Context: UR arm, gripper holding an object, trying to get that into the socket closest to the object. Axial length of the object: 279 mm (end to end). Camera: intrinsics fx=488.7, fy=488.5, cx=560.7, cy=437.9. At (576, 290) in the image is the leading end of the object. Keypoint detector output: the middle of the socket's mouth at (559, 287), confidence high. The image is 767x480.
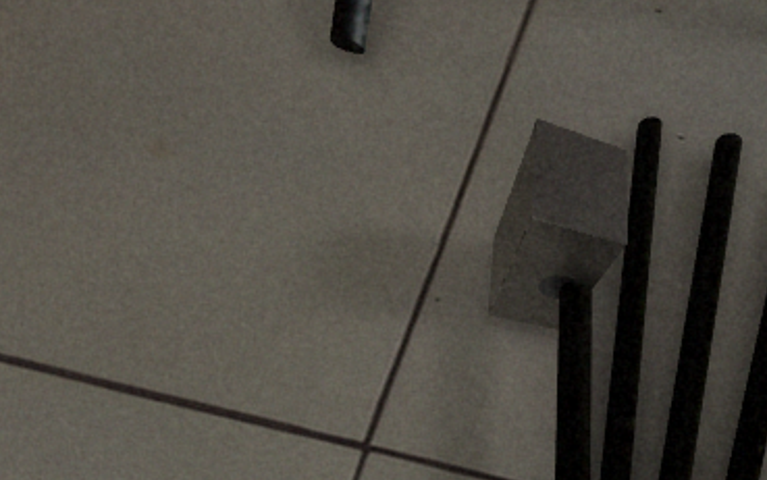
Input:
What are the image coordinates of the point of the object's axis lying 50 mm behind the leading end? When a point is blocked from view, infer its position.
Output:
(574, 375)
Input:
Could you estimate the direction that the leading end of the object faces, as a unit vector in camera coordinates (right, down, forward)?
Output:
[0.02, -0.96, 0.27]
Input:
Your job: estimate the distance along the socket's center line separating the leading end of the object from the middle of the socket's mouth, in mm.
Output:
2 mm
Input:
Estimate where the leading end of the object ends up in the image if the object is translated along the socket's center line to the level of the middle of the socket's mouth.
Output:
(576, 287)
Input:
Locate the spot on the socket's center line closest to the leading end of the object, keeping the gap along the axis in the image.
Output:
(558, 290)
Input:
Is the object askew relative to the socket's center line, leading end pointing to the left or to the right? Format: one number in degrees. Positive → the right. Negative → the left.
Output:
-0.4
